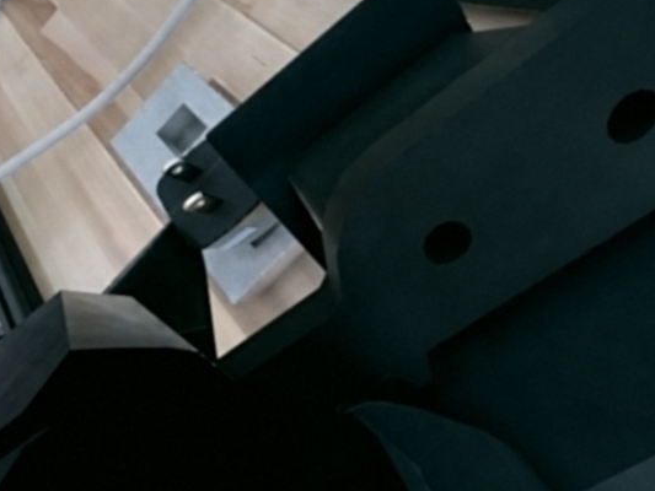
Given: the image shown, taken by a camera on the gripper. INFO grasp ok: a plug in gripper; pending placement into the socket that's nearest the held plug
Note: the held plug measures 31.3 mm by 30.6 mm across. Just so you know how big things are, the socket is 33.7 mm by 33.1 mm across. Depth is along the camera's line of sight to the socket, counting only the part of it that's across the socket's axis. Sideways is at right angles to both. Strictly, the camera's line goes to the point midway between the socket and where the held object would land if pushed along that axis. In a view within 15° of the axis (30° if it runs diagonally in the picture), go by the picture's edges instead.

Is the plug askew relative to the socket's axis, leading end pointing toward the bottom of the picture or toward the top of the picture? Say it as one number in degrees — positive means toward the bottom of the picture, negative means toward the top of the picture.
-2
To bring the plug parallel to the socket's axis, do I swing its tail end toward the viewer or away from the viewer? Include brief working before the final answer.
Leading end at (244, 203)
50 mm back along its center line: (186, 185)
If it were straight, that would be at (183, 176)
The difference has a component of 6.7 px toward the viewer
At about 2.92 px/mm, that's 6.7 / 2.92 = 2.3 mm
Its tail end leans asin(2.3 / 50) = 3° that way, so its leading end points away from the viewer
Answer: Away
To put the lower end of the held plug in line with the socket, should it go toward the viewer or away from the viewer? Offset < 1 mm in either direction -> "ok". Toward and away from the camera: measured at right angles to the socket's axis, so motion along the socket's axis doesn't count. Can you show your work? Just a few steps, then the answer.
Leading end at (244, 203), socket at (250, 205)
Gap along the axis ≈ 13.0 mm
Pushed straight in, it lands at (254, 207)
Its miss has a component of 4.4 px toward the viewer
Scale that way ≈ 2.0 px/mm
Offset = 4.4 / 2.0 = 2.2 mm
Answer: Away
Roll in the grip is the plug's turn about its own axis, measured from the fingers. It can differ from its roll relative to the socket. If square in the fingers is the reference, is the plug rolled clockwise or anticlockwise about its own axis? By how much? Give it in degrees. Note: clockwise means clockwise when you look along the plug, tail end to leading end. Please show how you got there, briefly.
Across its leading end, its midline runs from (217, 225) to (272, 180)
Square in the fingers, that would run from (216, 225) to (273, 180)
So it's rolled about 0°
Answer: 0°
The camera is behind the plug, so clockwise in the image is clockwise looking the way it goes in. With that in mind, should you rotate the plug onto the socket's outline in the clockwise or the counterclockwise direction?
Rotate it in the counterclockwise direction.
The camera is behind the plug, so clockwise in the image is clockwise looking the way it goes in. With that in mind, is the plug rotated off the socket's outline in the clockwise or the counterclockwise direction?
It's rotated off in the clockwise direction.
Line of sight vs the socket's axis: 22°
